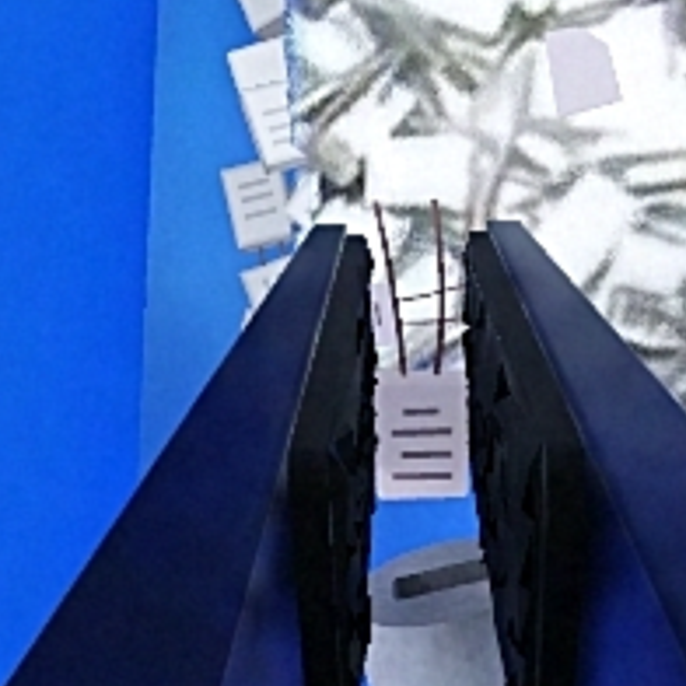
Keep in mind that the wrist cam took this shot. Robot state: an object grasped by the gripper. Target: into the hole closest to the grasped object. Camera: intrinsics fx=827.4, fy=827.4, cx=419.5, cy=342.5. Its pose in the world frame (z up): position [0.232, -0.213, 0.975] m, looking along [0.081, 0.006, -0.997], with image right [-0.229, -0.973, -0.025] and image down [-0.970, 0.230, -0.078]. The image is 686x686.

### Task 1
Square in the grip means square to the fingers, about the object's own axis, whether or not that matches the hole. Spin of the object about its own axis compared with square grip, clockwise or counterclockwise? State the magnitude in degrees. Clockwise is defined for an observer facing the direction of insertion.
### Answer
0°
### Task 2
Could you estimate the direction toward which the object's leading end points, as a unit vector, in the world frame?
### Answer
[-0.88, 0.20, -0.42]
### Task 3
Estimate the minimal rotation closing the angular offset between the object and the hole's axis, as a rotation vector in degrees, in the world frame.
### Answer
[-2, 14, 11]
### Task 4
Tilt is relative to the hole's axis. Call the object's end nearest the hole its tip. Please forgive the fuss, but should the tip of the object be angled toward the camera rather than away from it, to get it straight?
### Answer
Yes
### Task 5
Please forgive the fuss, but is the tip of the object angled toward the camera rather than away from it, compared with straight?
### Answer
No
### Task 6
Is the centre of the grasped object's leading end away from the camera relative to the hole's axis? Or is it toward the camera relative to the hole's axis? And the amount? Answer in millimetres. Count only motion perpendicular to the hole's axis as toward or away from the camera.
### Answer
Toward, 2 mm
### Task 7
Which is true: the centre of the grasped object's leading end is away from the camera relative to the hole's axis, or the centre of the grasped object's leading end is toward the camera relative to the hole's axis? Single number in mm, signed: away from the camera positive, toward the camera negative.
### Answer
-2
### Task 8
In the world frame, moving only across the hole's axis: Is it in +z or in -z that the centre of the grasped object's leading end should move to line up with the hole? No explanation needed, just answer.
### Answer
-z
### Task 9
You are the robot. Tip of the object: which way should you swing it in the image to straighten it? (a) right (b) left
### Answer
a
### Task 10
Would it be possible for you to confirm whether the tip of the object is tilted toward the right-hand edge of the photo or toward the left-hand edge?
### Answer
It is tilted toward the left-hand edge.
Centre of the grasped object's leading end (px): (422, 490)
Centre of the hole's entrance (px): (444, 577)
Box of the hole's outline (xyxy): [392, 555, 498, 602]
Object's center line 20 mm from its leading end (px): (419, 330)
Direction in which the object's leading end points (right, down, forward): [0.02, 0.94, 0.35]
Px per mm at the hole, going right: 8.2
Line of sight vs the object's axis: 59°
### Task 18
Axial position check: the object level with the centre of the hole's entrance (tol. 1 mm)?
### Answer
No
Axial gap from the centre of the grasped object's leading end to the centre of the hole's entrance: 12 mm
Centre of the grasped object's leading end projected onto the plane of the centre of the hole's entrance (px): (445, 583)
